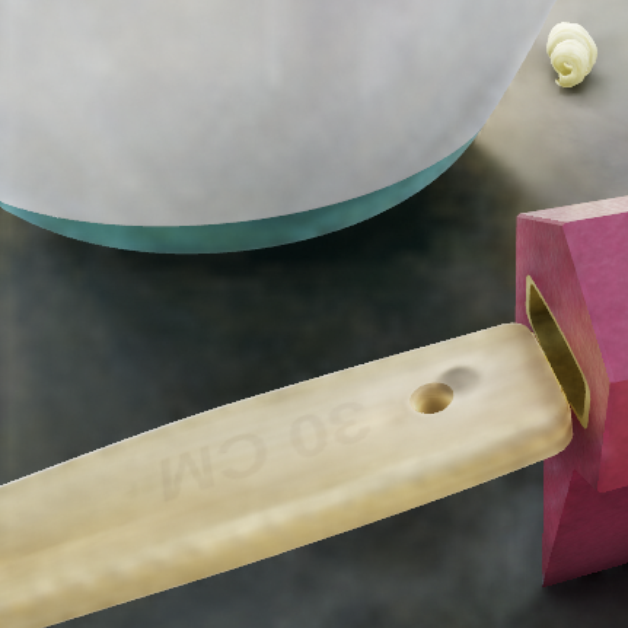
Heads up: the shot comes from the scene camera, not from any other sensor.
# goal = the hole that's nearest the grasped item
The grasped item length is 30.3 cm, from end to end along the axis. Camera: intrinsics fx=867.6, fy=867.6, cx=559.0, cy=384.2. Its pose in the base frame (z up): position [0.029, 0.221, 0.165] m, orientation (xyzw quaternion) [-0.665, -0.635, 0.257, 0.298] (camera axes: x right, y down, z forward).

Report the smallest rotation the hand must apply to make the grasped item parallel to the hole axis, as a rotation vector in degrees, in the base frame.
[-6, -2, -1]
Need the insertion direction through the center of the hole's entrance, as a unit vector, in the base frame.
[-0.28, 0.96, 0.00]
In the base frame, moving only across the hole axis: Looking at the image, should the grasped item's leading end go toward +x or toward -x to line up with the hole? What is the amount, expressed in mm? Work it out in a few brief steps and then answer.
Move toward the bottom of the picture ≈ -4.6 mm, along [0.67, 0.20, -0.72]
Move away from the viewer ≈ 1.3 mm, along [-0.69, -0.20, -0.70]
x: -4.6 × 0.67 + 1.3 × -0.69 = -4.0 mm
Answer: -x, 4.0 mm
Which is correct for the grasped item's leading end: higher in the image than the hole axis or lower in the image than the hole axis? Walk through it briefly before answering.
Leading end at (552, 378), hole at (555, 348)
Gap along the axis ≈ 1.9 mm
Pushed straight in, it lands at (563, 376)
Its miss has a component of 28.6 px toward the bottom of the picture
Scale that way ≈ 6.18 px/mm
Offset = 28.6 / 6.18 = 4.6 mm
Answer: Lower
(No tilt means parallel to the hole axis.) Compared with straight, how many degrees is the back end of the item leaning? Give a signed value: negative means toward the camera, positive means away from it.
+4°
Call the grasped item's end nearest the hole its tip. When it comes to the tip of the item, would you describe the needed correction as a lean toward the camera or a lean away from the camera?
Away
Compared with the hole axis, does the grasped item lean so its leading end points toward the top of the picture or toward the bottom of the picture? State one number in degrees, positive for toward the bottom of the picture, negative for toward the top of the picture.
-5
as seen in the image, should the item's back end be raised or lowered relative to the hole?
it should be raised.
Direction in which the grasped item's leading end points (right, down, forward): [0.93, -0.30, 0.20]
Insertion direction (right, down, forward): [0.94, -0.21, 0.27]
